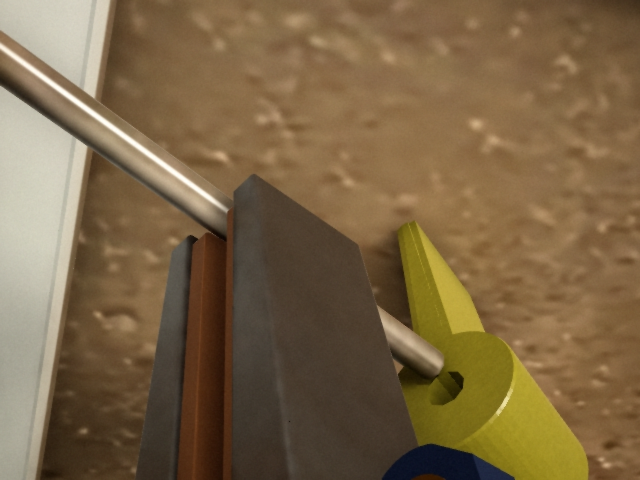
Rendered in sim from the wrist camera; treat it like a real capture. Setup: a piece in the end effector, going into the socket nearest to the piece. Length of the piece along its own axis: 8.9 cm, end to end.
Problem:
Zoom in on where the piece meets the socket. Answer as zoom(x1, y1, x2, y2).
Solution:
zoom(340, 260, 510, 430)
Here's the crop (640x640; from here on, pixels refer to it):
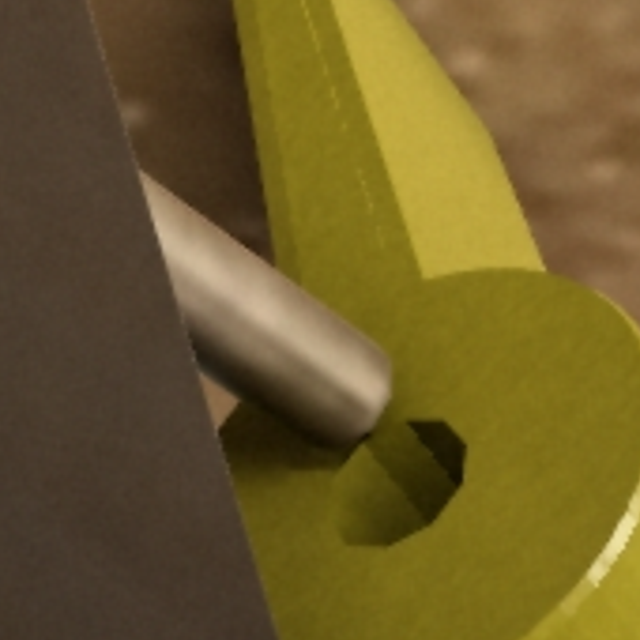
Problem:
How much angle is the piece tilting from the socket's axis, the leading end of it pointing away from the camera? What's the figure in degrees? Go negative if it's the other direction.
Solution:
+1.7
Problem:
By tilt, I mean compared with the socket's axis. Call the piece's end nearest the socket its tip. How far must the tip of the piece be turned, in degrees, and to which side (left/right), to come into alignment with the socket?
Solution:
12.5 degrees, left
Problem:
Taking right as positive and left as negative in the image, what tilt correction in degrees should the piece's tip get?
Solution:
-12.5°
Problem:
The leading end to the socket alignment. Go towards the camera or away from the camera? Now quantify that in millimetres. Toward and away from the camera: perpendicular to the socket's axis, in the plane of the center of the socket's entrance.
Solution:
Towards, 5.0 mm
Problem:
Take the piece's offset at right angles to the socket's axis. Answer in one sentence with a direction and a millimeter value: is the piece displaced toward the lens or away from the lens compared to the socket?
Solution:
It is displaced 5.0 mm away from the lens.
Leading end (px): (349,400)
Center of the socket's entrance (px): (395,482)
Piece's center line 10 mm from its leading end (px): (203,296)
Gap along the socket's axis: 1.3 mm
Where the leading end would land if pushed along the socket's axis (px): (364,418)
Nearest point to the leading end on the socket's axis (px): (380,464)
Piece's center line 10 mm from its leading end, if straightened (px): (235,259)
